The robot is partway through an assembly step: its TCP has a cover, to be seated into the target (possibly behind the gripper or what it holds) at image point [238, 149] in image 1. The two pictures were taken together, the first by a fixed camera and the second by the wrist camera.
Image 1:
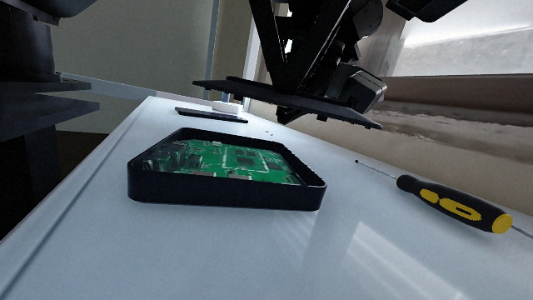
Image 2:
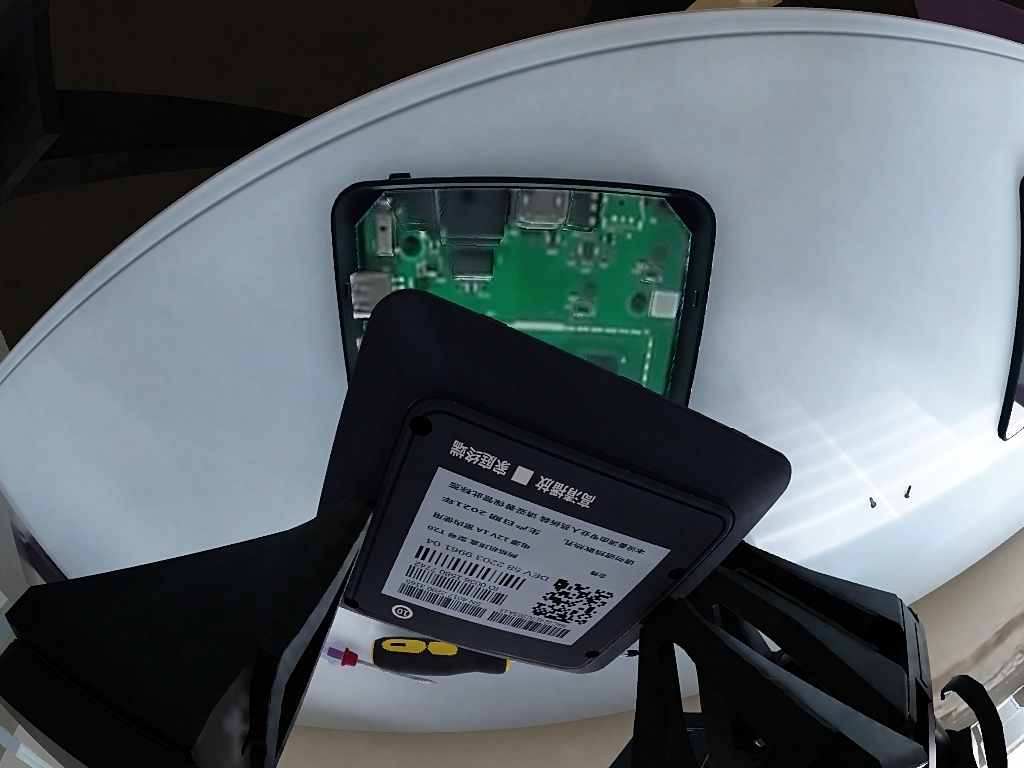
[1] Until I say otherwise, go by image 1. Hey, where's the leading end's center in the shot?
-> (286, 109)
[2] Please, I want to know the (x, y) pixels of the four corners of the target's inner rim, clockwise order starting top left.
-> (122, 167), (183, 126), (280, 142), (331, 187)
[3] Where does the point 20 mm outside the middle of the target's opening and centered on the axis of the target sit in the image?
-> (242, 125)
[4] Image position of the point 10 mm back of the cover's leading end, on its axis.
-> (289, 96)
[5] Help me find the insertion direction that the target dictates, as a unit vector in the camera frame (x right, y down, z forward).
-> [-0.21, 0.94, 0.25]
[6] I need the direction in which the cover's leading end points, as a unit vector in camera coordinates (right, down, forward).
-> [-0.22, 0.93, 0.28]
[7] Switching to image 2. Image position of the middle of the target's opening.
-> (521, 367)
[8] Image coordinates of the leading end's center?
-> (523, 542)
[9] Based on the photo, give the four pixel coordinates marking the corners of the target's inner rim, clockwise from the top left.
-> (331, 189), (715, 197), (662, 503), (371, 499)
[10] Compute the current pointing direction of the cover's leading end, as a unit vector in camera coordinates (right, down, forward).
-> [0.04, -0.45, 0.89]
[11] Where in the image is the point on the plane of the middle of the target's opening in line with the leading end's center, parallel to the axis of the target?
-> (521, 458)
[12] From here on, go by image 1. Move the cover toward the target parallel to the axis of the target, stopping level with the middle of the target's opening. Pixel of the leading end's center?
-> (275, 154)
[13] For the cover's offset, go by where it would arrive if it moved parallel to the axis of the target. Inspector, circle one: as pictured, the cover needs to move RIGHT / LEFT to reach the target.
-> Left
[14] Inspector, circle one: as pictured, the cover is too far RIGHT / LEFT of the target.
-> Right
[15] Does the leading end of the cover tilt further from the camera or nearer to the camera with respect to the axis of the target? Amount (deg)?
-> further, 2°
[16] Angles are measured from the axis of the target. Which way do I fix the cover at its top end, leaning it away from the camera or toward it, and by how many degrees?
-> Away from the camera, 2°
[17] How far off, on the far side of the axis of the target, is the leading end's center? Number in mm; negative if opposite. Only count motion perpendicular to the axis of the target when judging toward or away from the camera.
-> 8.2
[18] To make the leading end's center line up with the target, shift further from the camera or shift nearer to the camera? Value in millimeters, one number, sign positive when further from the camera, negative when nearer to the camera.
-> -8.2
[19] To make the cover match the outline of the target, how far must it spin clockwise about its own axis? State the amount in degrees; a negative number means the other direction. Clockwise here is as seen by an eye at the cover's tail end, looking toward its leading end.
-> -23
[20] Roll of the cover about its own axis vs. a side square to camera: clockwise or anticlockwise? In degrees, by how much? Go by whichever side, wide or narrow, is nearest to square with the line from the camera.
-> clockwise, 4°
